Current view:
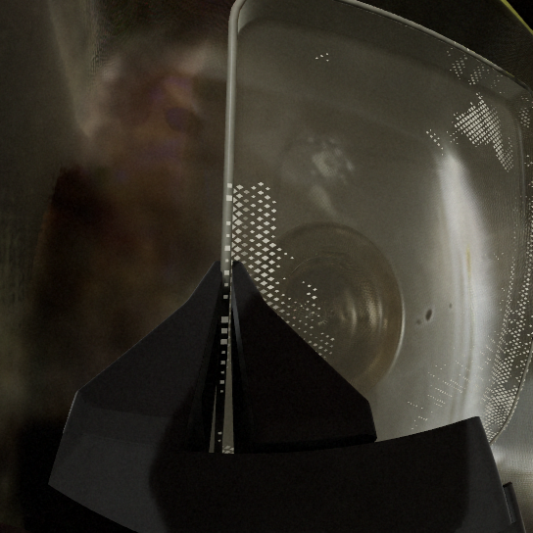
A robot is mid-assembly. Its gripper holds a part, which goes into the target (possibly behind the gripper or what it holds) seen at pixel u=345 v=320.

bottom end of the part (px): (426, 290)
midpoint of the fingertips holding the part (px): (227, 273)
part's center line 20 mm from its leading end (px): (453, 297)
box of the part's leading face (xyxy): [218, 18, 514, 505]
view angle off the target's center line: 36.1°
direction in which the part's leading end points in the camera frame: [-0.16, -0.02, 0.99]
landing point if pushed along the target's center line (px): (369, 299)
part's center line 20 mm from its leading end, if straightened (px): (455, 284)
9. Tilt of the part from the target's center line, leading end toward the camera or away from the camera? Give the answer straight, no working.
away
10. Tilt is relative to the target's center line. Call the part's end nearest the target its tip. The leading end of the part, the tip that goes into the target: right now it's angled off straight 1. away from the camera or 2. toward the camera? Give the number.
1
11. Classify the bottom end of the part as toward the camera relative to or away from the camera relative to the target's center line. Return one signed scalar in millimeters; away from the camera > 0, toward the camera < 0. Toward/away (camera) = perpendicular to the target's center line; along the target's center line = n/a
21.3
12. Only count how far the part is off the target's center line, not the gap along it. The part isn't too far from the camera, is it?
Yes, it is.
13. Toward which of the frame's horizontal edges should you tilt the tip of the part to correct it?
Toward the bottom edge
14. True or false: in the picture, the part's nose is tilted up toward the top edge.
True
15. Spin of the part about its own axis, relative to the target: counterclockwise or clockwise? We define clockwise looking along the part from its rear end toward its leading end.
counterclockwise
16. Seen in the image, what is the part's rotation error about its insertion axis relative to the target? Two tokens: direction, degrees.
anticlockwise 5.7
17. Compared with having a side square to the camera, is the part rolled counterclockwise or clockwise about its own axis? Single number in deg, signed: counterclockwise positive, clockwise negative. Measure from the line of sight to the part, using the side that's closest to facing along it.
15.1
